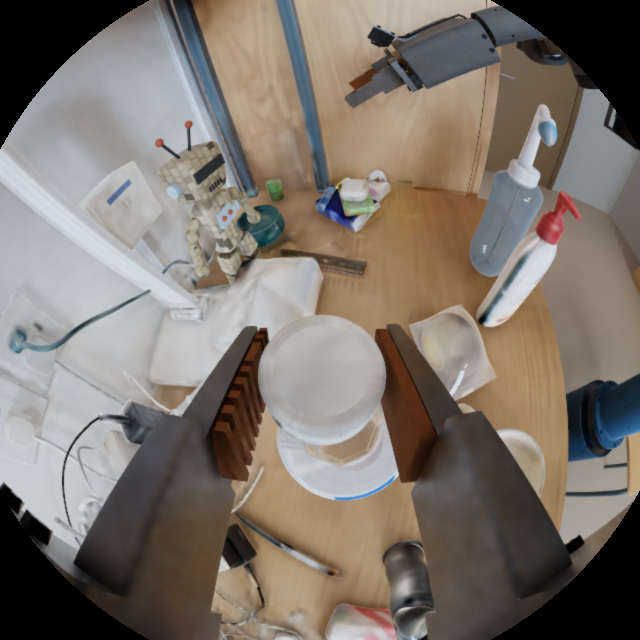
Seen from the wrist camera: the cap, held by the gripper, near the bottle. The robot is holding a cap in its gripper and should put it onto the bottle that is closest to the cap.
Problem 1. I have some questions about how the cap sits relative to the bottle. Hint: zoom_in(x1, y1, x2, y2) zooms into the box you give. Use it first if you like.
zoom_in(150, 250, 420, 520)
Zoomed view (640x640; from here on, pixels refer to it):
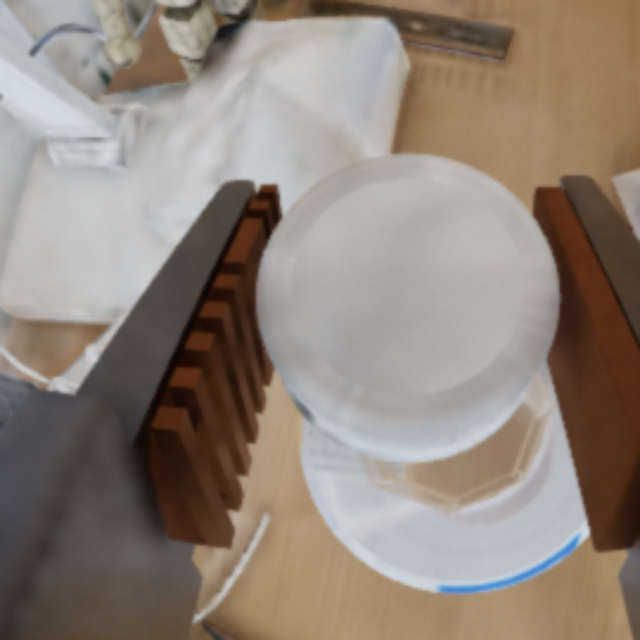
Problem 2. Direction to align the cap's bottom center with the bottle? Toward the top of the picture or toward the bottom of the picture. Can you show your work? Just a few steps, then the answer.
Bottom at x=407, y=330, bottle at x=445, y=409
Gap along the axis ≈ 3.8 mm
Pushed straight on, it lands at x=411, y=338
Its miss has a component of 73.1 px toward the top of the picture
Scale that way ≈ 8.24 px/mm
Offset = 73.1 / 8.24 = 8.9 mm
Answer: Down
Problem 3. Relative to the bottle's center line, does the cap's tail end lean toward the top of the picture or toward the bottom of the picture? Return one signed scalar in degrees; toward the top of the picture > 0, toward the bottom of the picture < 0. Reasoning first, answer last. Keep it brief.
Bottom at x=407, y=330
10 mm back along its center line: x=407, y=304
If it were straight, that would be at x=393, y=306
The difference has a component of 2.1 px toward the top of the picture
At about 9.67 px/mm, that's 2.1 / 9.67 = 0.2 mm
Its tail end leans asin(0.2 / 10) = 1° that way, so its bottom points toward the bottom of the picture
Answer: 1
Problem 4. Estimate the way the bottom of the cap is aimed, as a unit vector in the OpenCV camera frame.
[0.00, 0.52, 0.86]
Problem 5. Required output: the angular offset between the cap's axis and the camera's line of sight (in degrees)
15°
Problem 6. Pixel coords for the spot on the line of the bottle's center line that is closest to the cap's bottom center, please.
x=443, y=406
